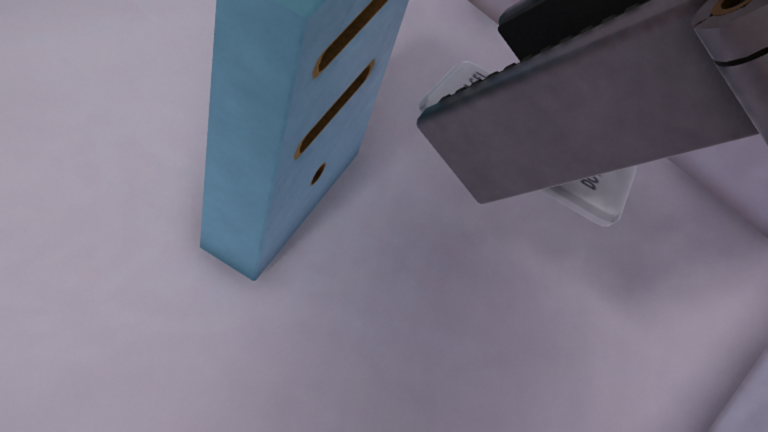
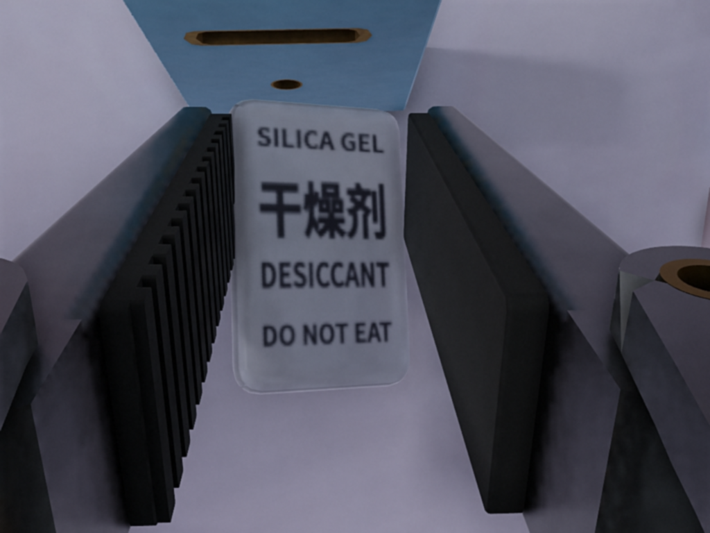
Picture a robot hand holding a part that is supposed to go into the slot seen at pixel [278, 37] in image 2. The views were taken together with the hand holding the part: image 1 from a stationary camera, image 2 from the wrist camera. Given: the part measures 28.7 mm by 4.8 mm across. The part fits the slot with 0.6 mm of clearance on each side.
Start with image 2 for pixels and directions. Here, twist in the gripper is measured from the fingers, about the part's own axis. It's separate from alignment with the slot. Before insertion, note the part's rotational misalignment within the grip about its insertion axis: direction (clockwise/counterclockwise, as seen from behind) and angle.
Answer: Clockwise, 18°
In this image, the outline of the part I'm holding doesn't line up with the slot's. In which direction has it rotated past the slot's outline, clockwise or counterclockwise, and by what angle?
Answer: Clockwise, 19°.
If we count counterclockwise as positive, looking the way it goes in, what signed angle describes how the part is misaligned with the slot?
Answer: -19°
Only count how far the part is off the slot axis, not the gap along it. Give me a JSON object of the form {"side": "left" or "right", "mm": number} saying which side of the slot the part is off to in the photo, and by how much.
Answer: {"side": "right", "mm": 6.2}
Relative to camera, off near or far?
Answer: Near
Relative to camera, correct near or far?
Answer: Far
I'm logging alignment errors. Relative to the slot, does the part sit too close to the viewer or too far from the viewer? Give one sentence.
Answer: It sits too close to the viewer.
